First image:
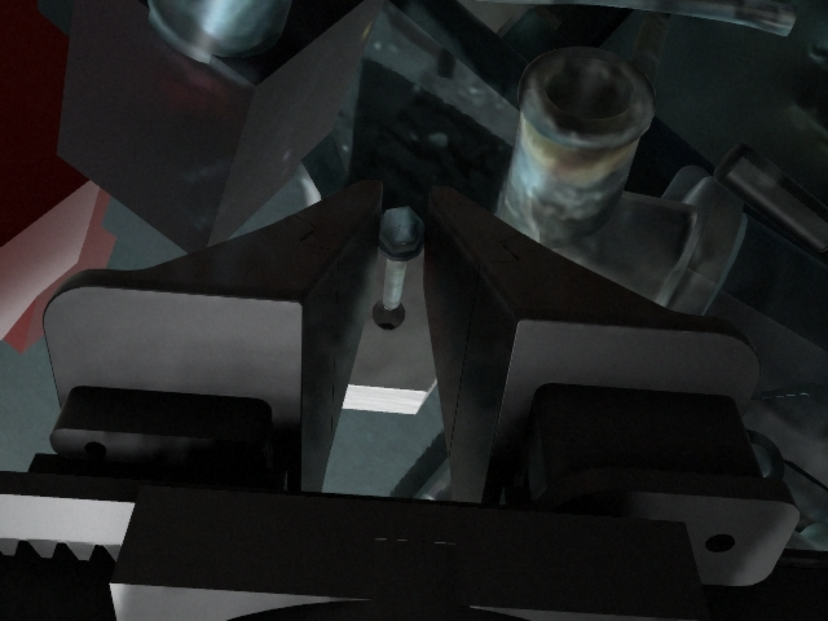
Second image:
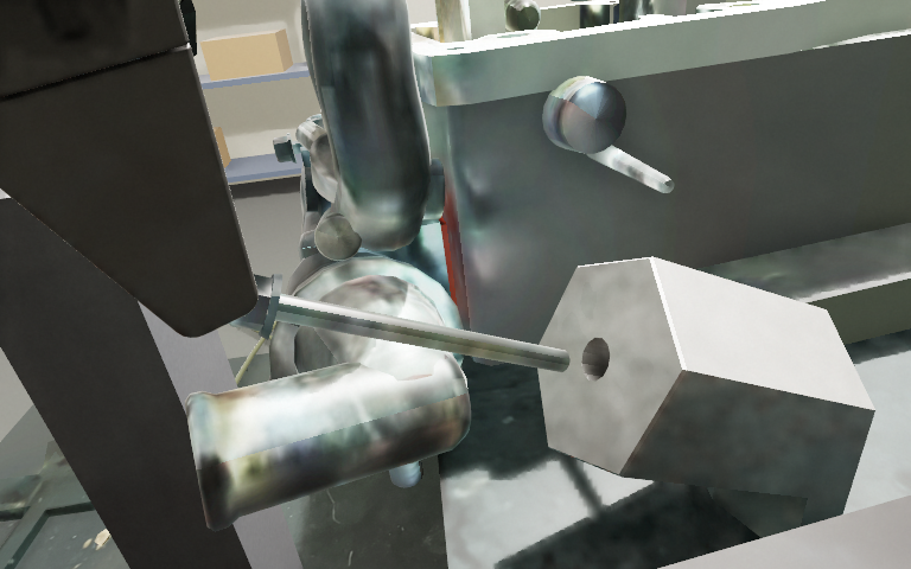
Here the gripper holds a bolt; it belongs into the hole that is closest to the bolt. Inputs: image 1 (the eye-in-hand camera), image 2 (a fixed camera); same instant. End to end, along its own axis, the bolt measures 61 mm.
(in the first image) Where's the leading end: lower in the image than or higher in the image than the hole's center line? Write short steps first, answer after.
Leading end at [391, 301], hole at [388, 313]
Gap along the axis ≈ 6.6 mm
Pushed straight in, it lands at [390, 307]
Its miss has a component of 6.1 px up in the image
Scale that way ≈ 3.78 px/mm
Offset = 6.1 / 3.78 = 1.6 mm
Answer: Higher
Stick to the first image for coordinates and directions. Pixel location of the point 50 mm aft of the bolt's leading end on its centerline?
[399, 242]
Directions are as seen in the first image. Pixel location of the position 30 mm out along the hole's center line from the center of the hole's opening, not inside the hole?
[392, 284]
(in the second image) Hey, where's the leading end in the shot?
[564, 361]
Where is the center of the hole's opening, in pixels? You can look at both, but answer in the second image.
[595, 359]
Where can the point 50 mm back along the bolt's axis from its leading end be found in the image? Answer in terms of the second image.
[302, 311]
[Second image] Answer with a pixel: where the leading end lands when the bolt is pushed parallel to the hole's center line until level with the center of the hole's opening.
[592, 367]
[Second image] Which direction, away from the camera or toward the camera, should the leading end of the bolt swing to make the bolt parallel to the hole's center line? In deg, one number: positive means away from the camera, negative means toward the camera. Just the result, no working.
0
